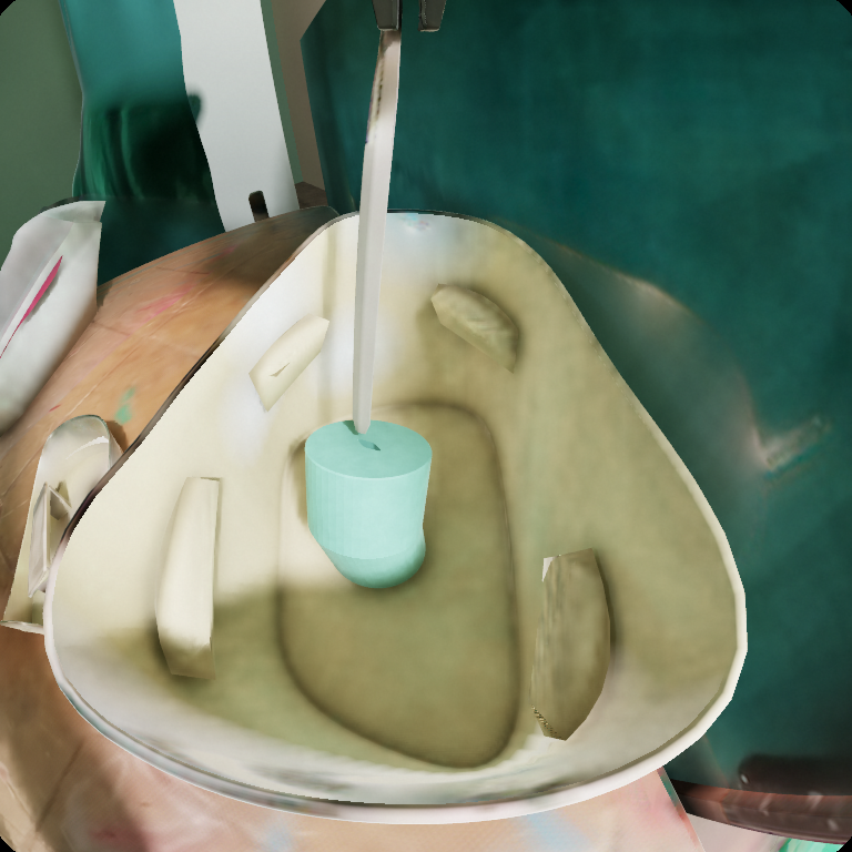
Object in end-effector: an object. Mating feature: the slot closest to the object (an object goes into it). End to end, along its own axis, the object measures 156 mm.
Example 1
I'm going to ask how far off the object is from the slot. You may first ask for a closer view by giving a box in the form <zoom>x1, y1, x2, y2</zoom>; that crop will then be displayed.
<zoom>300, 350, 430, 480</zoom>
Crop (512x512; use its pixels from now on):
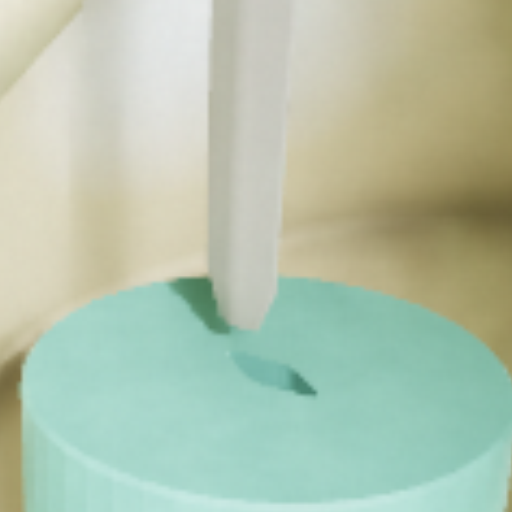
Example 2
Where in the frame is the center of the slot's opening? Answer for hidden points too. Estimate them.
(271, 373)
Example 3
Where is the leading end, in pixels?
(238, 323)
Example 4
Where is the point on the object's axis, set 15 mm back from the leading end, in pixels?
(241, 178)
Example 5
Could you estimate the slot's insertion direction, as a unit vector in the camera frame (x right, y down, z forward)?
[-0.11, 0.91, 0.40]
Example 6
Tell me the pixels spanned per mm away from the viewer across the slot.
5.0
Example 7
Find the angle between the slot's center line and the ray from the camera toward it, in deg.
63
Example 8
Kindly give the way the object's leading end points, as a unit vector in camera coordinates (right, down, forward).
[-0.10, 0.84, 0.53]
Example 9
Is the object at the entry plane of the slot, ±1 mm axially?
no
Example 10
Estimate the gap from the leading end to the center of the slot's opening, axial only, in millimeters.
4
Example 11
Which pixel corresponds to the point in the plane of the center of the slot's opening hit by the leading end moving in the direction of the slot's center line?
(236, 364)
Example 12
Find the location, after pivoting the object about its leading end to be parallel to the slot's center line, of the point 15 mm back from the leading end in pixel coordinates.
(247, 168)
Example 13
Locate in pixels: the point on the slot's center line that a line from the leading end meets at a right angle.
(273, 332)
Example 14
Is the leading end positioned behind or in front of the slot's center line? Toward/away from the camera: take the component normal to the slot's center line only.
behind
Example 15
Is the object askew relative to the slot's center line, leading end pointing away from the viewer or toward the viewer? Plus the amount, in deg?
8° away
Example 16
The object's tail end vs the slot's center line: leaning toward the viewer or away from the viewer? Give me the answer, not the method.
toward
